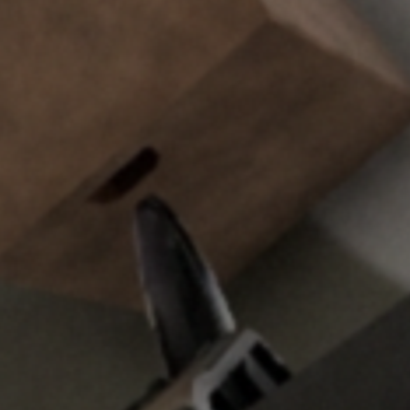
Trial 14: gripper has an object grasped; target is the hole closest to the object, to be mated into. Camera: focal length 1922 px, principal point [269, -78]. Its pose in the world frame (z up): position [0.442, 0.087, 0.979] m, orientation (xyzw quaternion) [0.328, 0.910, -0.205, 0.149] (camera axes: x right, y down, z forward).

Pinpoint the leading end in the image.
[154, 205]
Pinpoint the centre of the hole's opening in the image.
[127, 178]
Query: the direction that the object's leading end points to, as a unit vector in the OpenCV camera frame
[-0.32, -0.69, 0.65]
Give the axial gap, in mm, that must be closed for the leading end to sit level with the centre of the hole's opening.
2.7 mm
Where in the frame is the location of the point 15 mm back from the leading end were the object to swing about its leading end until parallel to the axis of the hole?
[232, 324]
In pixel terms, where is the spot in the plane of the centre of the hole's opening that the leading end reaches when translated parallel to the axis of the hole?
[140, 184]
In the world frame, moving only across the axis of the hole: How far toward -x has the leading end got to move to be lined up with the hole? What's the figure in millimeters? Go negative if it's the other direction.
0.2
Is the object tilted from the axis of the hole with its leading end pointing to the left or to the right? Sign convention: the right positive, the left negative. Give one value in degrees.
11
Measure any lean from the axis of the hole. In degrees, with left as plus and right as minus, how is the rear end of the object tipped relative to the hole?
+11°
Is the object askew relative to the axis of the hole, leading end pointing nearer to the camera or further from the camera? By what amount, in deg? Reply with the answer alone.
further, 12°
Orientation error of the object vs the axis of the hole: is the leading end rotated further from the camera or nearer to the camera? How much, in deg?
further, 12°
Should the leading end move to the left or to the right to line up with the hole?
left
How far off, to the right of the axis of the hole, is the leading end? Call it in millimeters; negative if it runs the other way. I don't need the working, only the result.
0.8
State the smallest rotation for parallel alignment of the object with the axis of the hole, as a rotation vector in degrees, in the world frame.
[-15, 0, 7]
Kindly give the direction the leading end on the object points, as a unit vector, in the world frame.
[-0.13, -0.96, -0.25]
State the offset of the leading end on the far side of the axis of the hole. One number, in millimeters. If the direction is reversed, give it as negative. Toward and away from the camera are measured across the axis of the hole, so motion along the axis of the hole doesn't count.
3.1
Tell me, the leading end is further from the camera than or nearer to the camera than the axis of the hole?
further
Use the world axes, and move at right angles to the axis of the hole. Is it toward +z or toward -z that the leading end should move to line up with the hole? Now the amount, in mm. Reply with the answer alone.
+z, 3.2 mm
